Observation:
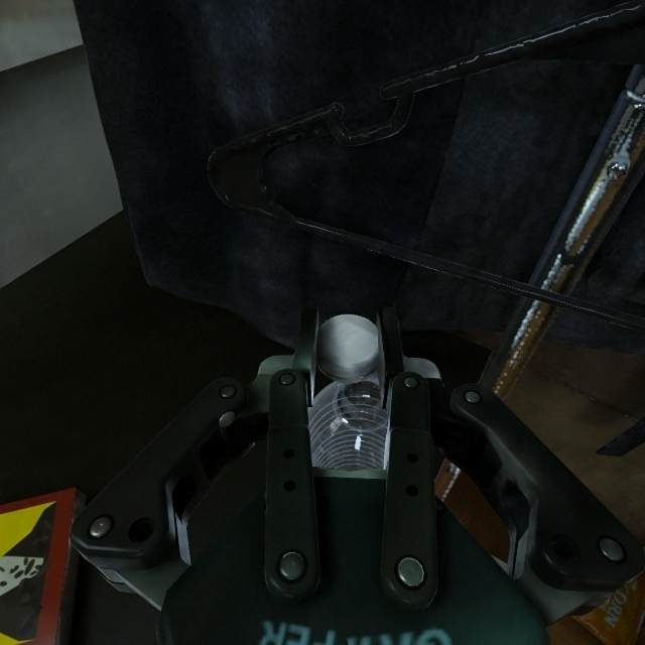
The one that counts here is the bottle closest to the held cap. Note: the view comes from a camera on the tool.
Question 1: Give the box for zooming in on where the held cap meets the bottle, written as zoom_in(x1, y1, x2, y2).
zoom_in(280, 320, 420, 460)
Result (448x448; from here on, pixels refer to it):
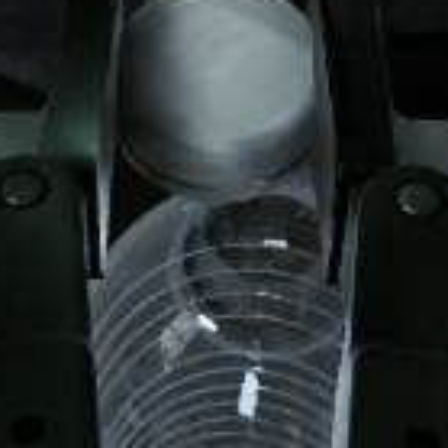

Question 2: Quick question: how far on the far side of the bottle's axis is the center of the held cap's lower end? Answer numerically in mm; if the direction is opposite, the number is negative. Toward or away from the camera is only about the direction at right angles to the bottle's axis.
6

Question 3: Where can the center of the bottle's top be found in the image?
[271, 221]

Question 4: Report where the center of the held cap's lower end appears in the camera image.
[217, 112]

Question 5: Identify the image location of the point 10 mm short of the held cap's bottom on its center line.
[218, 66]

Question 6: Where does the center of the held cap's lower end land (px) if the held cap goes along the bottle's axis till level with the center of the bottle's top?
[215, 179]

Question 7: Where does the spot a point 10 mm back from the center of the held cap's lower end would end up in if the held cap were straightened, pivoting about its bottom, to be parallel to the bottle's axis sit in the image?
[218, 66]
